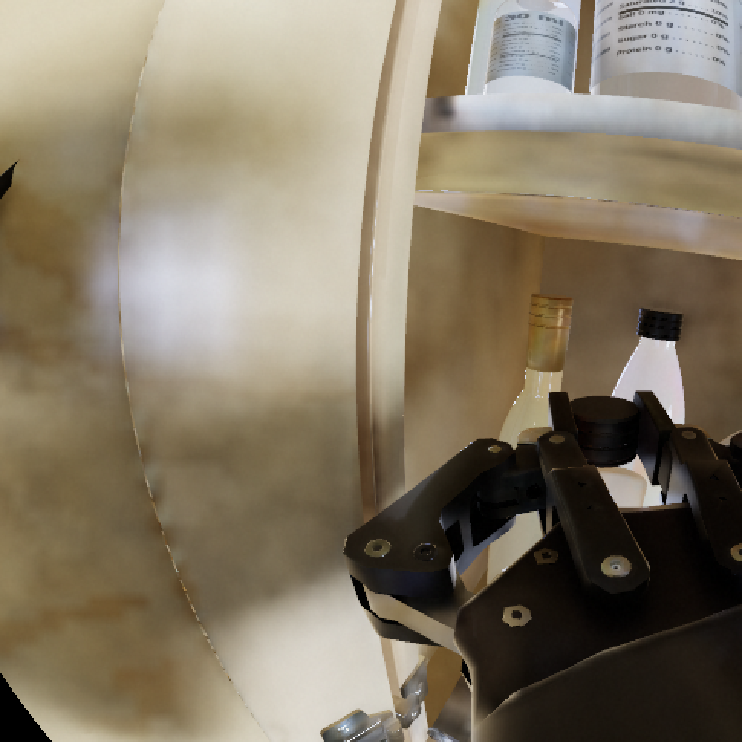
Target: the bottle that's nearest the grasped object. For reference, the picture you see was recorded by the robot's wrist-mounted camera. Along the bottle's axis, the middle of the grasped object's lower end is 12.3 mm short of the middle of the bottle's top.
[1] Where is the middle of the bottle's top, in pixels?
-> (617, 480)

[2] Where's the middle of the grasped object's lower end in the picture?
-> (600, 451)

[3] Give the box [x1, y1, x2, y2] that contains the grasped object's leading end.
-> [563, 436, 637, 468]

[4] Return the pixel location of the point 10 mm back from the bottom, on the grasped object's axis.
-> (601, 428)

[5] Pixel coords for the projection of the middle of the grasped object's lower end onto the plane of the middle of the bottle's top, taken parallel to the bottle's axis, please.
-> (595, 477)

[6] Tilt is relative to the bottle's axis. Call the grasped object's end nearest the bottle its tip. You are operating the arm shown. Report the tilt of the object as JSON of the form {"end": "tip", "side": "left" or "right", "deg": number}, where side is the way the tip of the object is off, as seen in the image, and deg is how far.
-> {"end": "tip", "side": "right", "deg": 5}

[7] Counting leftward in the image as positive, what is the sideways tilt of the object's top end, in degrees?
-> 5°
